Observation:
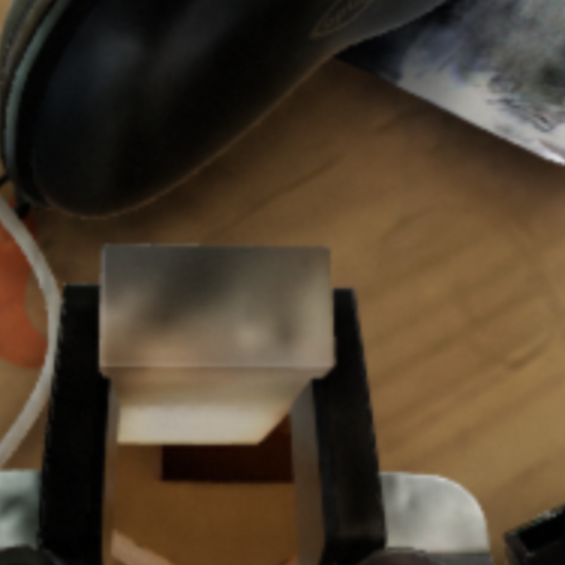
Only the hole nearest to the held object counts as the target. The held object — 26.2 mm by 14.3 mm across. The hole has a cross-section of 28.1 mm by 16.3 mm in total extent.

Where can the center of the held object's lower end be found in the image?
(188, 405)
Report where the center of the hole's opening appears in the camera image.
(227, 443)
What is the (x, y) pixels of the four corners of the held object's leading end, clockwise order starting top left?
(116, 365), (259, 366), (260, 443), (115, 443)
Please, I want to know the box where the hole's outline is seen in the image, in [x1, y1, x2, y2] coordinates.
[153, 403, 299, 483]
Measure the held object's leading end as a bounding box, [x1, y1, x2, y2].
[115, 365, 260, 443]
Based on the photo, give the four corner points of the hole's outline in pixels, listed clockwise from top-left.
(157, 403), (299, 404), (299, 483), (153, 481)
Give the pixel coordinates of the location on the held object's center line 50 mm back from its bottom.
(204, 350)
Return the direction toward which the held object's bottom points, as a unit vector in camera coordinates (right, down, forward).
[0.02, 0.34, 0.94]
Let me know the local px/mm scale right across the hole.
5.1
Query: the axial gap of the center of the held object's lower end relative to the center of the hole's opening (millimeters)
16 mm
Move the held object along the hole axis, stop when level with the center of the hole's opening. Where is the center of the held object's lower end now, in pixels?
(191, 434)
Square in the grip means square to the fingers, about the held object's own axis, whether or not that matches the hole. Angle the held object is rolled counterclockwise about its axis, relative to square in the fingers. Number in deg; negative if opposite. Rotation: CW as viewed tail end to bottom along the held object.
1
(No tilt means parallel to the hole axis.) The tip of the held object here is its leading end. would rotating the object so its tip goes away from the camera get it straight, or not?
no
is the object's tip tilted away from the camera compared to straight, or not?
yes
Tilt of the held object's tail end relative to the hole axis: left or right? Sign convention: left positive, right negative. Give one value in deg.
-4
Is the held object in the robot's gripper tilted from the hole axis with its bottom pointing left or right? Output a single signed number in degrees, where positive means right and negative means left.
-4
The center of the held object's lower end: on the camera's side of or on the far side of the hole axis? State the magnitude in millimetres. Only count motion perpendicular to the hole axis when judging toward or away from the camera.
Far side, 2 mm
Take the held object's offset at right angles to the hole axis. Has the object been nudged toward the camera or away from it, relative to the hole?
Away from it
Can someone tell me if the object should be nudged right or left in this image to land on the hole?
It should be nudged right.
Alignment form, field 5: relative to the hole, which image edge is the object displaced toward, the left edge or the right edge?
Left edge
